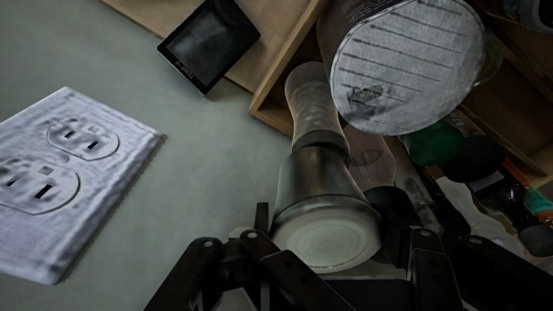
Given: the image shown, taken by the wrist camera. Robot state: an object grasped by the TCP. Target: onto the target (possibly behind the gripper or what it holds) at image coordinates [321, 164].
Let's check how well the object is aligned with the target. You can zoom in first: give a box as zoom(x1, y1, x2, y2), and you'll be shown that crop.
zoom(230, 100, 400, 270)
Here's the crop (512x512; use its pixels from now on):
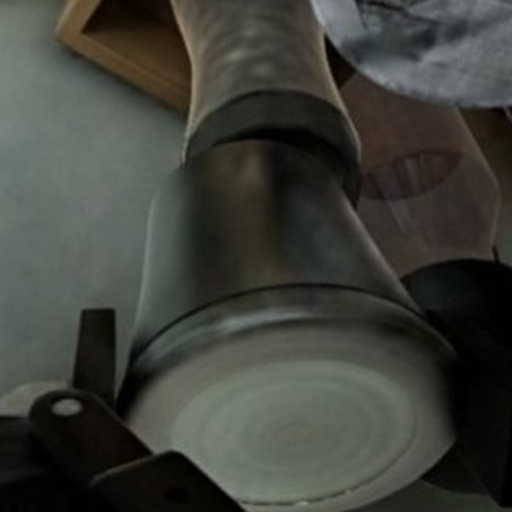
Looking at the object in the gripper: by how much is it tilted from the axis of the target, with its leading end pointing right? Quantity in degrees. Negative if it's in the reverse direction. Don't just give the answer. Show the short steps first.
Leading end at (245, 218)
50 mm back along its center line: (281, 387)
If it were straight, that would be at (258, 389)
The difference has a component of 22.9 px right
At about 5.19 px/mm, that's 22.9 / 5.19 = 4.4 mm
Its rear end leans asin(4.4 / 50) = 5° that way, so its leading end points left
Answer: -5
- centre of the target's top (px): (274, 193)
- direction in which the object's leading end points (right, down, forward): [-0.03, -0.60, 0.80]
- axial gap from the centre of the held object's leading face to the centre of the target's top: 8.4 mm
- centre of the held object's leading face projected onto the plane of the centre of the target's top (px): (243, 196)
